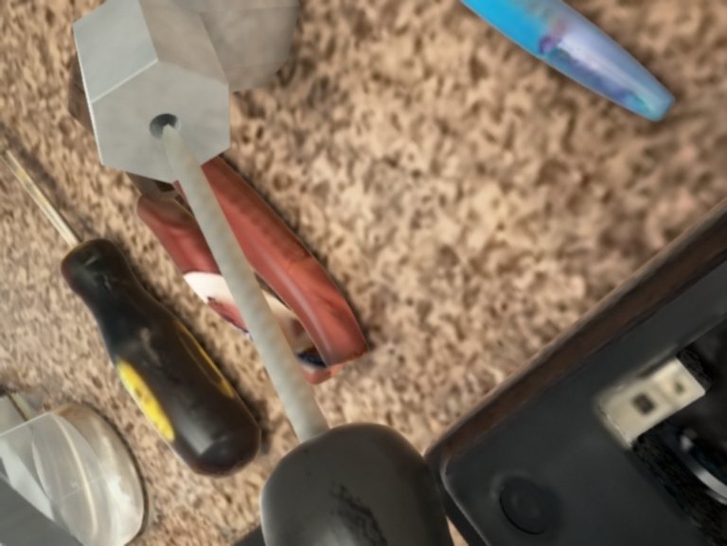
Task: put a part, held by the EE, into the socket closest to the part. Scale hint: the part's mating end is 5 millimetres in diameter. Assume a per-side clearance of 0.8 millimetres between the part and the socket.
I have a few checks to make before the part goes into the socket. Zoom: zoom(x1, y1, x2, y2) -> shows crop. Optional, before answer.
zoom(80, 70, 290, 280)
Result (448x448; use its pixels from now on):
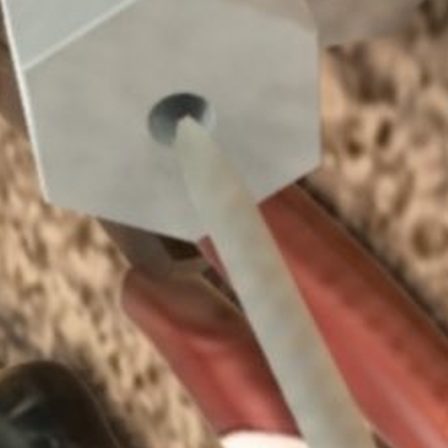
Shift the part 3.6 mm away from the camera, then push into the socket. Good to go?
No. Swing the part's back end 6 degrees left and 4 degrees toward the camera, pivoting on its leading end. Then make that move, and push it straight in.
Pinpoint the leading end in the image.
(185, 120)
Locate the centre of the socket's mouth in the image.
(181, 121)
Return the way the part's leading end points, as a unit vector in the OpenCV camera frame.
[-0.44, -0.73, 0.53]
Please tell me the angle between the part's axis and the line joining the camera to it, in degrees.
42
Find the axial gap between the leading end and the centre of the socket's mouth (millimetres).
4.8
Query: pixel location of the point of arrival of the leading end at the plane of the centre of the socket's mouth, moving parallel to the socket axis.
(175, 90)
